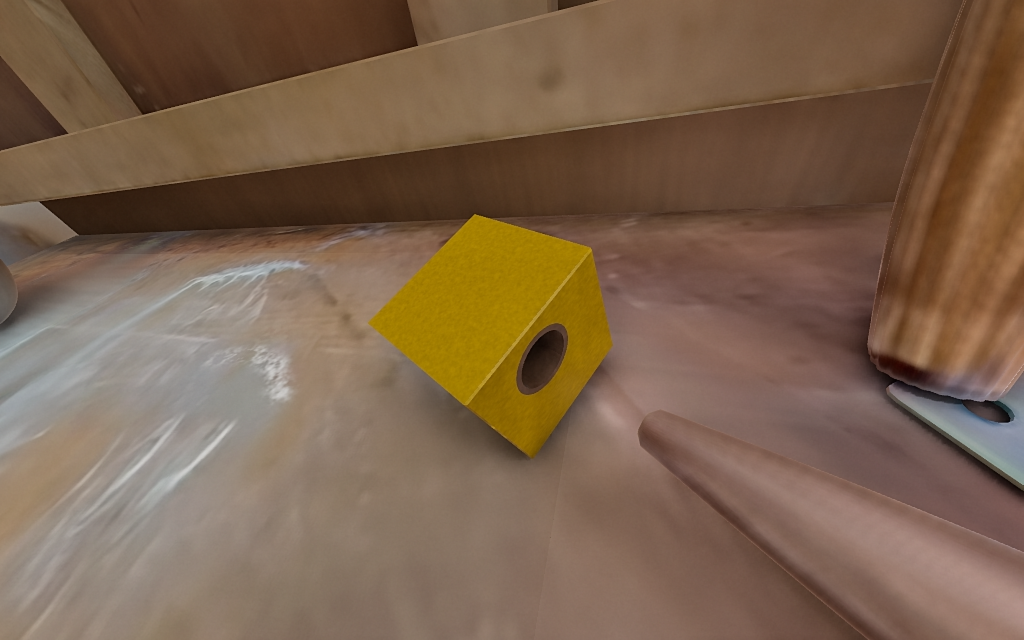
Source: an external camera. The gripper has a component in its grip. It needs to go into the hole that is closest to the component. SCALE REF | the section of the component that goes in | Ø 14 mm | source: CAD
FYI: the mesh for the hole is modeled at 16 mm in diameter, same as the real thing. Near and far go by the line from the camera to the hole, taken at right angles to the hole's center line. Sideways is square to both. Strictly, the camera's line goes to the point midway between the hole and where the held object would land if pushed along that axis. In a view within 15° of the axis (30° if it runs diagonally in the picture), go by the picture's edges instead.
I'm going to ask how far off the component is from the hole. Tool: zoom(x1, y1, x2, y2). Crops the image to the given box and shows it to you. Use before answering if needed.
zoom(400, 50, 990, 640)
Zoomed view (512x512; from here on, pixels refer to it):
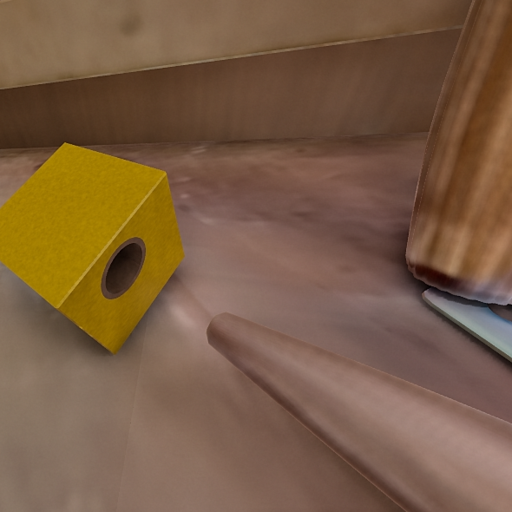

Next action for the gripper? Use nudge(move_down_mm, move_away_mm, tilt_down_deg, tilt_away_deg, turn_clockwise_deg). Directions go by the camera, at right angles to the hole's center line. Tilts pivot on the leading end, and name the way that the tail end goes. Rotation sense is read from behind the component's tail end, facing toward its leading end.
nudge(-0.9, -1.4, 0, 0, 0)

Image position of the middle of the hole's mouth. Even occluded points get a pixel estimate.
x=124, y=268

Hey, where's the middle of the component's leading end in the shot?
x=209, y=323

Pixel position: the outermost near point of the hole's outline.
x=112, y=261

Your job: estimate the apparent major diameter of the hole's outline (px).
56 px

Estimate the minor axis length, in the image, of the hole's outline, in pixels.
27 px

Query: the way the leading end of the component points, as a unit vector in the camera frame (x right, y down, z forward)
[-0.70, -0.38, 0.60]

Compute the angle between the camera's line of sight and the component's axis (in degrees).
79°

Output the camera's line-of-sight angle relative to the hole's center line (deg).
62°

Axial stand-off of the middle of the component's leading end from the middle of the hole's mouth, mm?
26 mm

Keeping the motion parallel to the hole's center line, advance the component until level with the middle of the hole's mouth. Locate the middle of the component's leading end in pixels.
x=125, y=272

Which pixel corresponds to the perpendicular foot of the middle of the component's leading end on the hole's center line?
x=210, y=319

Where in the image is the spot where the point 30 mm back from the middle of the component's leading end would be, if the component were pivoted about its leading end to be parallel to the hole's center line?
x=374, y=421
